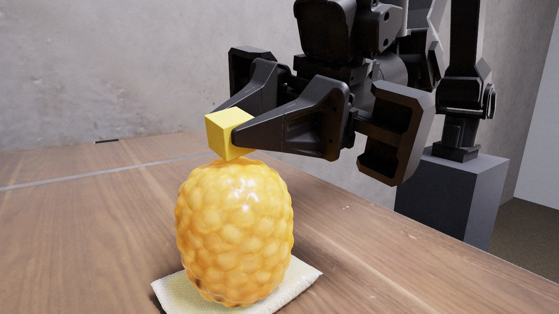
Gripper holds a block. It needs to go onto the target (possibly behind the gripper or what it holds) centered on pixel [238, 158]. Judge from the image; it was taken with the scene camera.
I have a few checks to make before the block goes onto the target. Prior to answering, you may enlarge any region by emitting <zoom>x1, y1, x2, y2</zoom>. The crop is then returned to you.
<zoom>190, 90, 290, 190</zoom>
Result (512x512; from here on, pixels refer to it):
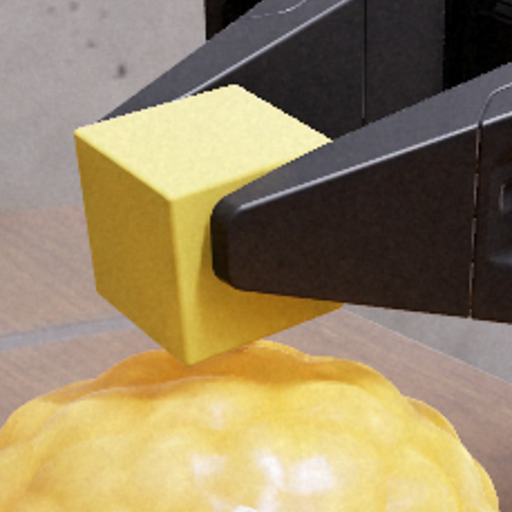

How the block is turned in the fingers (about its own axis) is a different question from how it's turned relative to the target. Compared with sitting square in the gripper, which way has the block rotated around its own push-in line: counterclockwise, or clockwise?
It has rotated clockwise, by 5 degrees.

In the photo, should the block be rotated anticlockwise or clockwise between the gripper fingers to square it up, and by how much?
It should be rotated 5° anticlockwise between the fingers.

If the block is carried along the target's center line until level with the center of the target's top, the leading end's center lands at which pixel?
(221, 349)

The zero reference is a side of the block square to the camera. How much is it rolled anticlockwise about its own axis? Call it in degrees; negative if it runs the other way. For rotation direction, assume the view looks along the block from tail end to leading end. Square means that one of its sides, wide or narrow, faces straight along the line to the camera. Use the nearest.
+28

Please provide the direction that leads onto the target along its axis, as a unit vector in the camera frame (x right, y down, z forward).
[0.00, 0.96, 0.30]

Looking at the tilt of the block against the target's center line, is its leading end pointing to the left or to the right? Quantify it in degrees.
Right, 2 degrees

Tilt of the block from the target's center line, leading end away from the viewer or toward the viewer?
Away

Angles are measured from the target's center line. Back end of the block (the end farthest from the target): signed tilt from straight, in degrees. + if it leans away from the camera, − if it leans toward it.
-15°

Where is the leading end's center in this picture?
(219, 300)

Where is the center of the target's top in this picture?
(249, 351)

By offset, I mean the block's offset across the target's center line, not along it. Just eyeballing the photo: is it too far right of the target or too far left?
It's too far left.

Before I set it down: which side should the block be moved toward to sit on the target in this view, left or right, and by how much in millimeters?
Right, 4 millimeters

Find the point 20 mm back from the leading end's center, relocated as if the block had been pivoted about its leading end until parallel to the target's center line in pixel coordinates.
(212, 155)

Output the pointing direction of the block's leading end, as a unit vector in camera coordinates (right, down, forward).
[0.00, 0.84, 0.54]

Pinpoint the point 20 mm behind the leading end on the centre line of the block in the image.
(206, 168)
